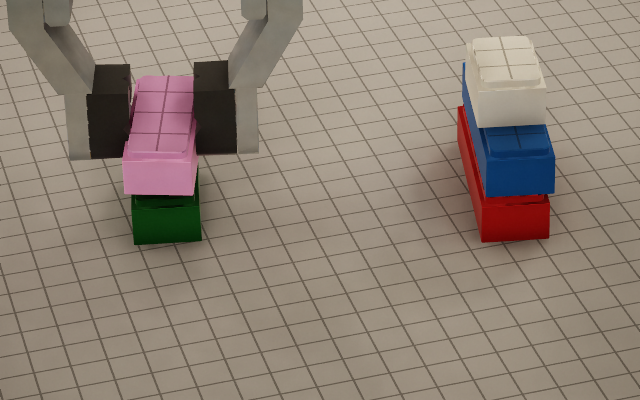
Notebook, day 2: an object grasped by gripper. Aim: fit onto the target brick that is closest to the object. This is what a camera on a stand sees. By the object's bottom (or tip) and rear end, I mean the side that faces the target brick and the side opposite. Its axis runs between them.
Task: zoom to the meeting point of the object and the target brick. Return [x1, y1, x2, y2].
[60, 90, 260, 290]
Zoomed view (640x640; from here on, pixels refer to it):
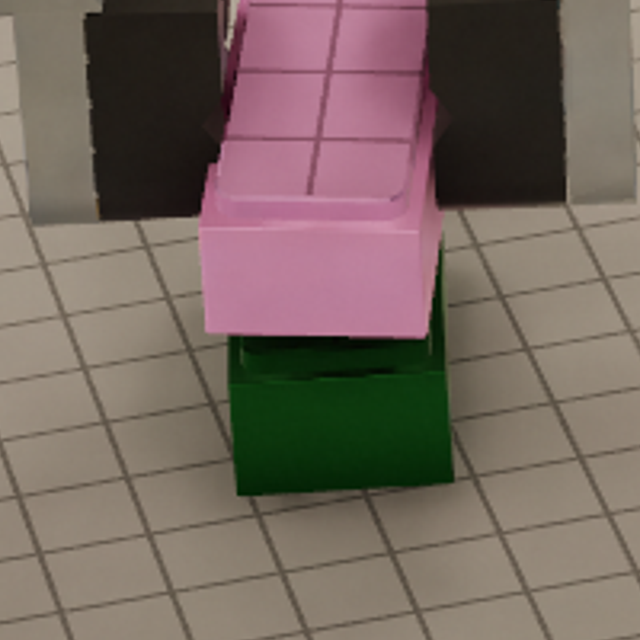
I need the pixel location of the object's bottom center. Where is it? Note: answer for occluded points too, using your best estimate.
(337, 199)
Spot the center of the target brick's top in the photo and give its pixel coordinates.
(333, 241)
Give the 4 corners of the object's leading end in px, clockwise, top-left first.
(252, 67), (463, 70), (426, 338), (205, 334)
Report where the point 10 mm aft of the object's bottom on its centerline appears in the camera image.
(330, 89)
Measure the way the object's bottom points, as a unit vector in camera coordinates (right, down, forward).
[0.01, 0.78, 0.63]
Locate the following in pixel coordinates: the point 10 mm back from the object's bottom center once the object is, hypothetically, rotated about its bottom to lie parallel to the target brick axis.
(328, 79)
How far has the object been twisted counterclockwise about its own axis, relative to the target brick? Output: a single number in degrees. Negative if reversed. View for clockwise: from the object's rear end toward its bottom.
-6
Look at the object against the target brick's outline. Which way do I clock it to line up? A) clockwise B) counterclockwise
B
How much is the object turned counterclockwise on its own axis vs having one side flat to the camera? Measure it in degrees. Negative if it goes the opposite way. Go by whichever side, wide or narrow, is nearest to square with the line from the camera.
-8
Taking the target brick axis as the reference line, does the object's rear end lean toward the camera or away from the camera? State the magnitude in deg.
Toward, 7°
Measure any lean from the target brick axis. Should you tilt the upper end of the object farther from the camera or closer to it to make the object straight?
farther
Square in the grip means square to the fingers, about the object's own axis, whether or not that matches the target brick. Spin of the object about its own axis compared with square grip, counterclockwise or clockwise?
Clockwise
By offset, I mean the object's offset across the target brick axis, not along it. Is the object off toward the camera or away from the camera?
toward the camera
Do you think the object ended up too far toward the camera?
Yes
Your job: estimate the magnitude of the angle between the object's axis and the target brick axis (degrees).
7°
